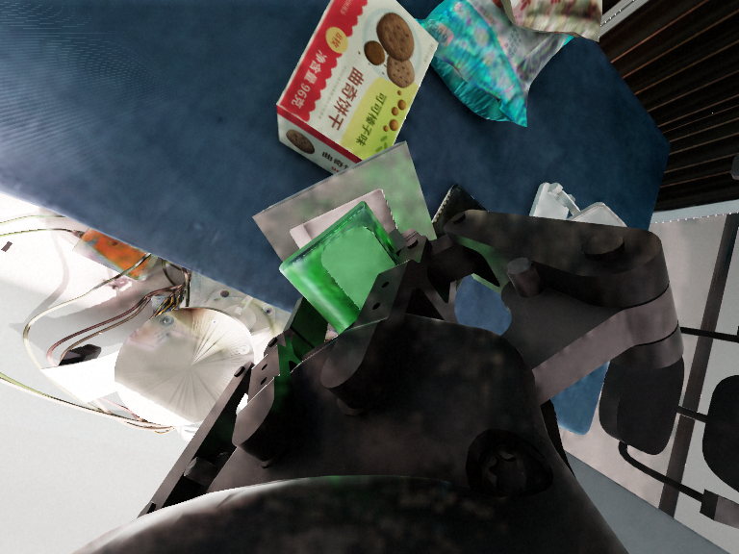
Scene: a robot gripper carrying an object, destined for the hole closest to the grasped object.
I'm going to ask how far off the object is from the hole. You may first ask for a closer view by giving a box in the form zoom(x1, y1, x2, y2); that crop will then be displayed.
zoom(210, 130, 460, 380)
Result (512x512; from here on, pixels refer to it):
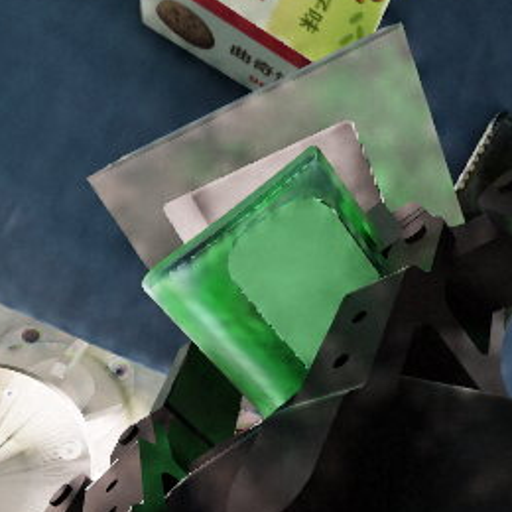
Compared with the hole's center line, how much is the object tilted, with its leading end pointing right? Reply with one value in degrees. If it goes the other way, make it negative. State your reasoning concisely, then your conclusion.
Leading end at [300, 292]
30 mm back along its center line: [295, 331]
If it were straight, that would be at [297, 343]
The difference has a component of 3.1 px left
At about 3.83 px/mm, that's 3.1 / 3.83 = 0.8 mm
Its back end leans asin(0.8 / 30) = 2° that way, so its leading end points right
Final answer: 2
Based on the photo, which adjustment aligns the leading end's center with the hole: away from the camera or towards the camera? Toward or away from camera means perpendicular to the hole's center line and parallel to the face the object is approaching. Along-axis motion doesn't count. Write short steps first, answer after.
Leading end at [300, 292], hole at [302, 261]
Gap along the axis ≈ 12.5 mm
Pushed straight in, it lands at [301, 276]
Its miss has a component of 14.8 px away from the camera
Scale that way ≈ 2.71 px/mm
Offset = 14.8 / 2.71 = 5.5 mm
Final answer: Towards
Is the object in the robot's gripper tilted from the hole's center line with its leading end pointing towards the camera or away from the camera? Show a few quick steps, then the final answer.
If it were straight, the object would be seen about 27° from end-on
It's seen about 20° from end-on
Its back end leans 27 - 20 = 7° towards the camera, so its leading end points away from the camera
Final answer: Away
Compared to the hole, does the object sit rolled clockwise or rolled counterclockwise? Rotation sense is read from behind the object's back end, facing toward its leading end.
Counterclockwise
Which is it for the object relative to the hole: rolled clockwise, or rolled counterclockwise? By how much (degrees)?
Counterclockwise, 12°
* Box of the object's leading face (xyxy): [155, 142, 438, 414]
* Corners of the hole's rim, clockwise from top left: [161, 206], [351, 117], [426, 310], [264, 372]
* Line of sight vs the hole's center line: 23°
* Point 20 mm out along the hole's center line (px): [300, 287]
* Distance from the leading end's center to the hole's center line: 5.5 mm
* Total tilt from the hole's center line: 7°
